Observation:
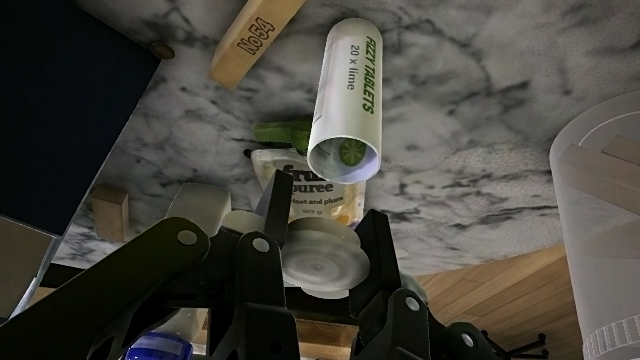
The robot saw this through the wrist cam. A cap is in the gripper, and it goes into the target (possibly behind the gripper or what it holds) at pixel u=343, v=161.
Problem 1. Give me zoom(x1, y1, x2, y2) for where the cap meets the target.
zoom(230, 120, 470, 360)
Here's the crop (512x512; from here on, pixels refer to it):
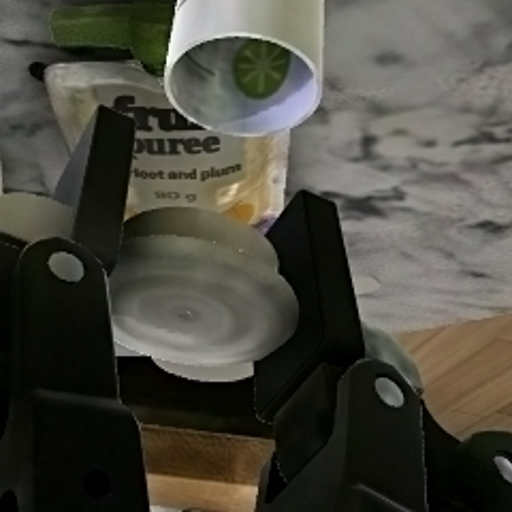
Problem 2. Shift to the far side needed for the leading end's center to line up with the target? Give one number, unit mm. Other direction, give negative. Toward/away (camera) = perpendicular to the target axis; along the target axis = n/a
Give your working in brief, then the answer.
Leading end at (195, 256), target at (242, 88)
Gap along the axis ≈ 35.5 mm
Pushed straight in, it lands at (213, 92)
Its miss has a component of 6.9 px to the far side
Scale that way ≈ 3.42 px/mm
Offset = 6.9 / 3.42 = 2.0 mm
=> -2.0
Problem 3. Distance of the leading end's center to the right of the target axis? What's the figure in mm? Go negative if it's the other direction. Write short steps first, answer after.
Leading end at (195, 256), target at (242, 88)
Gap along the axis ≈ 35.5 mm
Pushed straight in, it lands at (213, 92)
Its miss has a component of 28.0 px left
Scale that way ≈ 5.3 px/mm
Offset = 28.0 / 5.3 = 5.3 mm
=> -5.3
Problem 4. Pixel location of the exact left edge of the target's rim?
(168, 80)
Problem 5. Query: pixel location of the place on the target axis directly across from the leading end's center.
(227, 254)
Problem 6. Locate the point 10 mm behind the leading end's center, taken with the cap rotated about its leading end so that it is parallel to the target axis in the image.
(188, 312)
